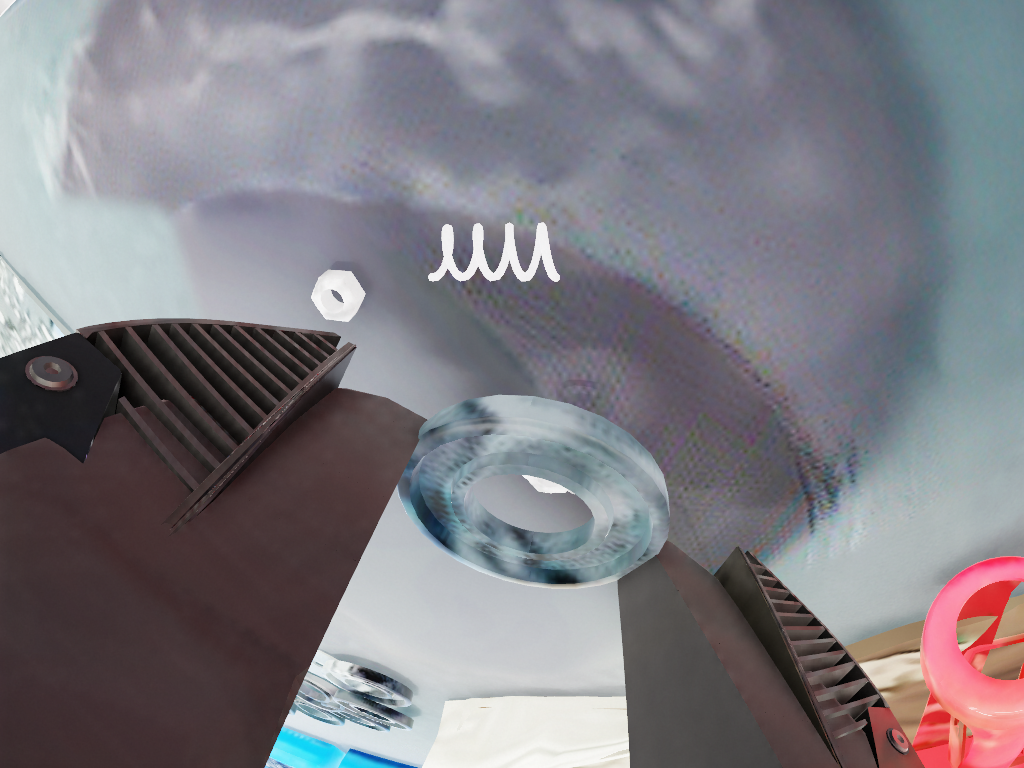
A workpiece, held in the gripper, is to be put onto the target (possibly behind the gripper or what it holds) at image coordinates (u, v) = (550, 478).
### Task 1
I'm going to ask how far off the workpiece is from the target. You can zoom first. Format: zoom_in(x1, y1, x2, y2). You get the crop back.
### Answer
zoom_in(360, 250, 790, 680)
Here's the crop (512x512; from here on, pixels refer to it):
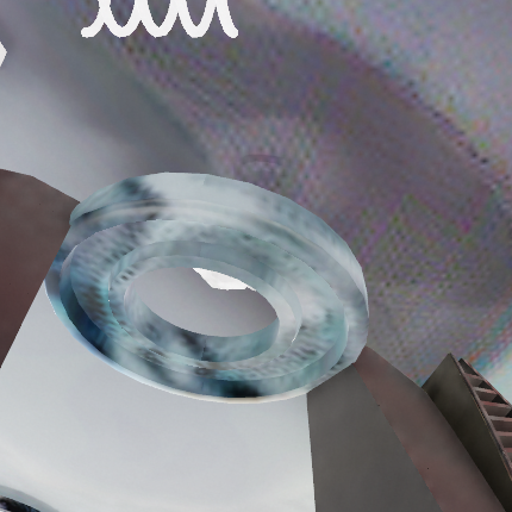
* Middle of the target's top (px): (227, 271)
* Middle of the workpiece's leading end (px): (207, 292)
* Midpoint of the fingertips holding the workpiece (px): (199, 279)
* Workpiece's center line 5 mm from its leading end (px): (200, 319)
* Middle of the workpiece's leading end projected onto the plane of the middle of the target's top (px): (213, 267)

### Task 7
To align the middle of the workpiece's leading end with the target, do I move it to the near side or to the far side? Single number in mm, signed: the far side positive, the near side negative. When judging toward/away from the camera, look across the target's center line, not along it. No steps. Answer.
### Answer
+0.3

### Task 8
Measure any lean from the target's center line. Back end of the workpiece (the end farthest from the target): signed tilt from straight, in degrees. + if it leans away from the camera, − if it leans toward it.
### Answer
5°
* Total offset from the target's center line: 2.3 mm
